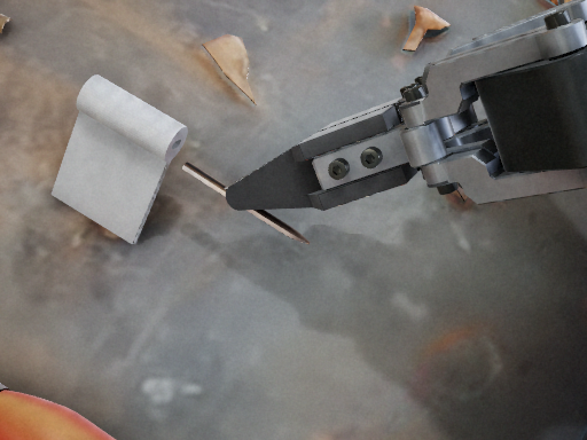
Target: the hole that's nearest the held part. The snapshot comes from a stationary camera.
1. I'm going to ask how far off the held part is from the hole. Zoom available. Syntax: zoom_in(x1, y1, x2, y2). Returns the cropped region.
zoom_in(130, 120, 250, 240)
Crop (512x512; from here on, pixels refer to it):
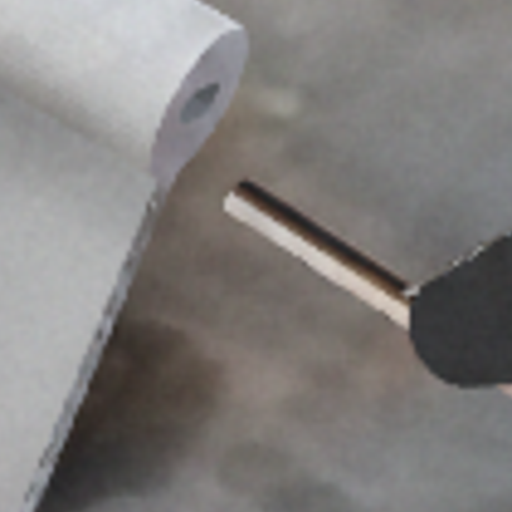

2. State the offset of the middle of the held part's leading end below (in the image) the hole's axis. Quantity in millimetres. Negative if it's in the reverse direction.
4

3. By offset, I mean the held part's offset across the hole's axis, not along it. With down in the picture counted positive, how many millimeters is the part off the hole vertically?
4 mm

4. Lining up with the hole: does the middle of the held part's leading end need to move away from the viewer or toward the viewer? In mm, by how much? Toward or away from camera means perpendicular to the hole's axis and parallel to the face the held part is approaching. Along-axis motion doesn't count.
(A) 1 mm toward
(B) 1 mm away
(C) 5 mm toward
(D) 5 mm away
C

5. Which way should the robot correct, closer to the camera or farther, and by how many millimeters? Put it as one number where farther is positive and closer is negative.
-5 mm
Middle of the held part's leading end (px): (235, 191)
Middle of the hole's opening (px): (199, 103)
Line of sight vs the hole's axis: 73°
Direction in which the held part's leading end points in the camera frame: [-0.84, -0.53, 0.15]
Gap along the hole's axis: 4 mm
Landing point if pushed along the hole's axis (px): (187, 162)
